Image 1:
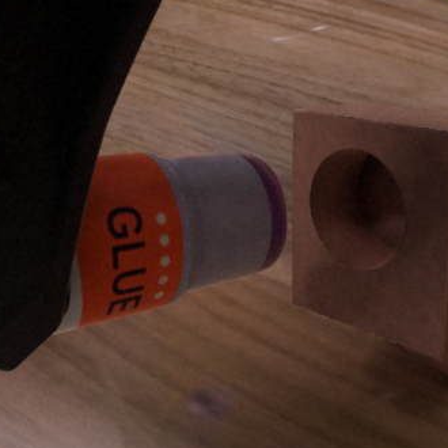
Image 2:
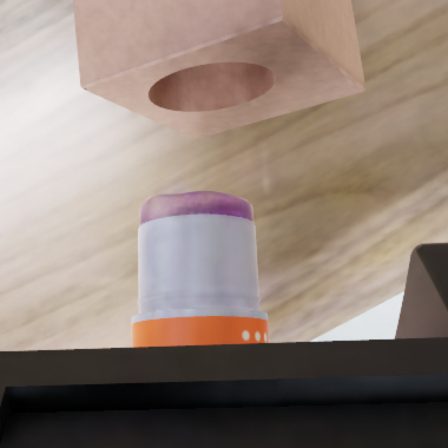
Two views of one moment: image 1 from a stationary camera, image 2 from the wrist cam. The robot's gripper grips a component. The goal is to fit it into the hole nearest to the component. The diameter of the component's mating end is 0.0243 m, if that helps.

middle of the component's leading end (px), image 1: (255, 211)
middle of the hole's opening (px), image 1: (354, 209)
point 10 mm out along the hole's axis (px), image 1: (324, 218)
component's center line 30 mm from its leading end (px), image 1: (120, 233)
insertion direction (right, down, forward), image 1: [0.60, -0.23, 0.77]
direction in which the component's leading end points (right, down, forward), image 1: [0.64, -0.16, 0.75]
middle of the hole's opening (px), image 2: (211, 88)
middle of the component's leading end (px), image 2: (195, 201)
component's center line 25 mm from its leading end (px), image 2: (198, 321)
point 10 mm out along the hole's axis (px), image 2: (217, 132)
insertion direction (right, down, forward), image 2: [-0.10, -0.97, 0.21]
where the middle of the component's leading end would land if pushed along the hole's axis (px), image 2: (182, 91)
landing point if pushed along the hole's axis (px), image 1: (337, 190)

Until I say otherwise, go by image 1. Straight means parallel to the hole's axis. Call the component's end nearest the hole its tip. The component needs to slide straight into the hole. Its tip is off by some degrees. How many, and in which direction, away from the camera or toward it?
2 degrees, toward the camera.

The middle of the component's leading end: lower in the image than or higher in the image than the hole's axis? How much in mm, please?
higher, 5 mm

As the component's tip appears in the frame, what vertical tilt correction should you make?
Tip tilted up

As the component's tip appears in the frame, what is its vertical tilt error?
Tip tilted down

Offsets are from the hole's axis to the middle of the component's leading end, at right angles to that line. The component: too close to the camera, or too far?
Too far

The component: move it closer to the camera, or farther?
Closer

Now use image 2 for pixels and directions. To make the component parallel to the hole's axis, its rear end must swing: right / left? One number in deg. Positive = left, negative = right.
-5

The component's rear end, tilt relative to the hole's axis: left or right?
left
